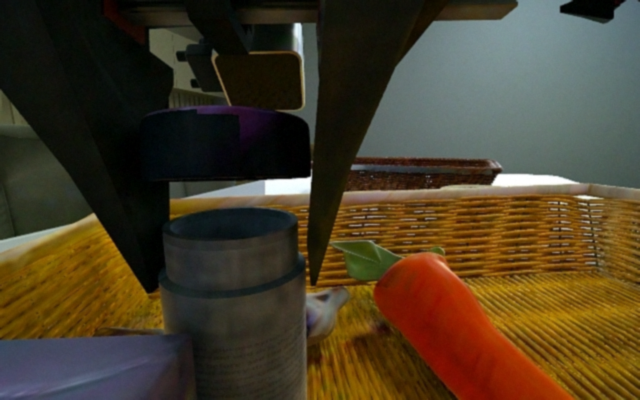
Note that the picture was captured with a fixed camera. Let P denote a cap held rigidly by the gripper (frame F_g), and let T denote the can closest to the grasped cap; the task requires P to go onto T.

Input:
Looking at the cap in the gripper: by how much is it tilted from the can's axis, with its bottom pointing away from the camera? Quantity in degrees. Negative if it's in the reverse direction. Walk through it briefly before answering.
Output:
If it were straight, the cap would be seen about 83° from end-on
It's seen about 91° from end-on
Its tail end leans 91 - 83 = 8° farther from the camera, so its bottom points closer to the camera
Answer: -8

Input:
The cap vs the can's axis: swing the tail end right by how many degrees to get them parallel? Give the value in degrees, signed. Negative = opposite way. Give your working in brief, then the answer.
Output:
Bottom at (232, 179)
10 mm back along its center line: (231, 147)
If it were straight, that would be at (230, 147)
The difference has a component of 0.5 px right
At about 3.36 px/mm, that's 0.5 / 3.36 = 0.1 mm
Its tail end leans asin(0.1 / 10) = 1° that way, so its bottom points left
Answer: -1

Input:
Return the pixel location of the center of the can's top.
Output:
(233, 220)

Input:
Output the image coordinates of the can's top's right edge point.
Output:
(297, 215)

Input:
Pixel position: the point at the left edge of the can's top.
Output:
(162, 225)

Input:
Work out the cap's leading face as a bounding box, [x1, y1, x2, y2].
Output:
[142, 176, 311, 182]

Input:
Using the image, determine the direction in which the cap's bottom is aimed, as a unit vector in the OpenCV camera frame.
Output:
[0.03, 1.00, 0.05]

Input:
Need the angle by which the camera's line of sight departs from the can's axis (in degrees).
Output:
76

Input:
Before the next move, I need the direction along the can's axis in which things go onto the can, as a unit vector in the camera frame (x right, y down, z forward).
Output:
[0.00, 0.98, 0.19]

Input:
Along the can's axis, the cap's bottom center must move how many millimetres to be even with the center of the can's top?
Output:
12.3 mm

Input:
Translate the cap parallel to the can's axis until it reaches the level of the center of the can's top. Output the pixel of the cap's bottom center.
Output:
(234, 217)
